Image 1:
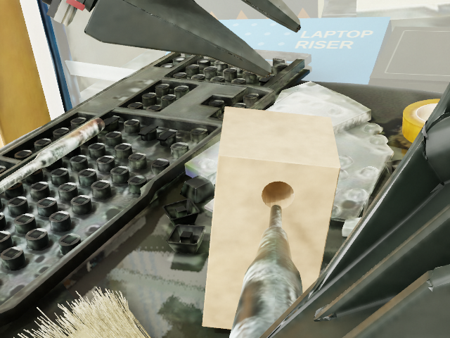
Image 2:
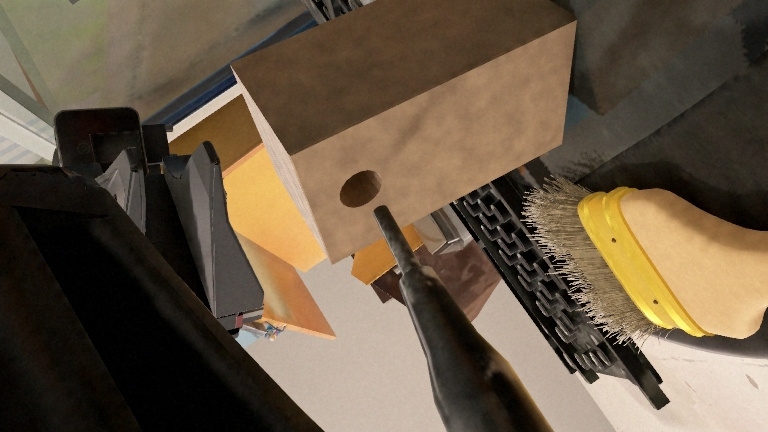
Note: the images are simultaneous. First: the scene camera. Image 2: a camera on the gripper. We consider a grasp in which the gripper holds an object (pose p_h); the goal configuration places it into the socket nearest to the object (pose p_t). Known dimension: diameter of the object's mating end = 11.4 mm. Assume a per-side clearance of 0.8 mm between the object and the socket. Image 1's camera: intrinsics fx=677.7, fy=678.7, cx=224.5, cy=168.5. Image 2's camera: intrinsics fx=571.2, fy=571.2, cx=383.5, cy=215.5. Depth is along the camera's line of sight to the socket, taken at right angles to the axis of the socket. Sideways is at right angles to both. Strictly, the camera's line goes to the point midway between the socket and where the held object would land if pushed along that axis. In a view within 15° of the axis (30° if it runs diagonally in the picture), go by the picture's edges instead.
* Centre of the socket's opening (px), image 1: [278, 195]
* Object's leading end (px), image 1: [276, 209]
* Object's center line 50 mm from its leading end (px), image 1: [272, 278]
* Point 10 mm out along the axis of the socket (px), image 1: [278, 208]
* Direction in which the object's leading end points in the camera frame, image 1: [0.09, -0.37, 0.92]
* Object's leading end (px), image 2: [380, 211]
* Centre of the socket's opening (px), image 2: [361, 189]
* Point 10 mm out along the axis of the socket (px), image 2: [377, 212]
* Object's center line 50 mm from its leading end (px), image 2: [468, 375]
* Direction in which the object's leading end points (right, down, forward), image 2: [-0.38, -0.71, 0.60]
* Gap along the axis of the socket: 9 mm
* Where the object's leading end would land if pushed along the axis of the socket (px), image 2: [364, 189]
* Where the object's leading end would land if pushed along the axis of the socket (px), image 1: [275, 197]
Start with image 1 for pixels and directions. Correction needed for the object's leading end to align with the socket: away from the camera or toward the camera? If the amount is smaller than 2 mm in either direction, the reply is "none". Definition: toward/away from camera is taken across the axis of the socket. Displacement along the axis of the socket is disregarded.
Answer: none
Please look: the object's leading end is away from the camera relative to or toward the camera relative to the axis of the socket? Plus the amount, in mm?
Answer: Away, 1 mm
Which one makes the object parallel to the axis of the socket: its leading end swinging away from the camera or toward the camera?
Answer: Toward
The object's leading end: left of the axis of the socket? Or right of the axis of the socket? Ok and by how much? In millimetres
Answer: Left, 1 mm
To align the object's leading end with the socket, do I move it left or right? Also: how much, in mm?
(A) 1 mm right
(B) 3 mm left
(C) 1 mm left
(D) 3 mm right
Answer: A
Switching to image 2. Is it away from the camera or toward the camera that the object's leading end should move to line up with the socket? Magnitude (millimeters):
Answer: Toward, 1 mm
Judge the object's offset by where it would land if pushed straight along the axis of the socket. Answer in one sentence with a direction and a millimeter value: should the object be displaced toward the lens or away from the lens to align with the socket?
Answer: It should be displaced 1 mm toward the lens.
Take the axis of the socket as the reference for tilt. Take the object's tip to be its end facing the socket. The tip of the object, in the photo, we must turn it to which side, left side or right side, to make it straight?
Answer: left
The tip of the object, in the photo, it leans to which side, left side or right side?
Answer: right
